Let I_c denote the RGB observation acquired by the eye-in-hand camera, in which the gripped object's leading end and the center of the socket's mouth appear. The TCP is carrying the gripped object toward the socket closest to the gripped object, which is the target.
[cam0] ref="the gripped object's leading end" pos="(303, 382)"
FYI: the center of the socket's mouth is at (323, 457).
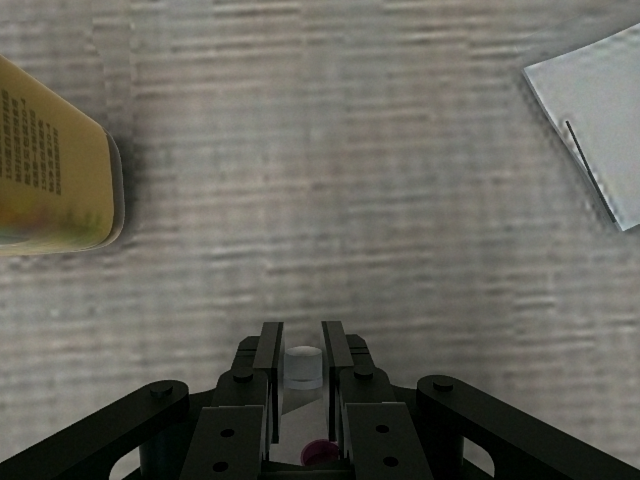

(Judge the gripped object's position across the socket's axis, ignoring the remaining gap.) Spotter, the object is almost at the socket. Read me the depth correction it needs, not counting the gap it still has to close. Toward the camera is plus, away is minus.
-2.3 mm
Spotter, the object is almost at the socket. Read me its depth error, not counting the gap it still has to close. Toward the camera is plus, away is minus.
+2.3 mm
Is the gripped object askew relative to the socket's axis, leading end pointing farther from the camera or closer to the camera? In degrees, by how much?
closer, 23°
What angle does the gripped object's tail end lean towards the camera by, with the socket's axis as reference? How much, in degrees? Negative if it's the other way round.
-23
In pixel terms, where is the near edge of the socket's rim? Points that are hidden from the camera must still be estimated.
(323, 475)
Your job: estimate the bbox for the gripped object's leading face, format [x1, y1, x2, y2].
[282, 375, 324, 389]
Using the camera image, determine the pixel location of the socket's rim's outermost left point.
(302, 457)
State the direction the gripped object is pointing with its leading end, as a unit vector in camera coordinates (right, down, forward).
[0.00, 1.00, 0.04]
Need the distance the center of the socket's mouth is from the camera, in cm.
19.0 cm
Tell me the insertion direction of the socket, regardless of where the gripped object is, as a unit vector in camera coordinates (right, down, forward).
[0.00, 0.90, 0.43]
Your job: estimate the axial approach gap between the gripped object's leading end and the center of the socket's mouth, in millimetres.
38.6 mm
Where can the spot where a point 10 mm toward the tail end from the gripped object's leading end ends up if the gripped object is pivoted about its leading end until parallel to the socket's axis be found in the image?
(303, 358)
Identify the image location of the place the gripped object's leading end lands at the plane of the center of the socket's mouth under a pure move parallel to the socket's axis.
(305, 463)
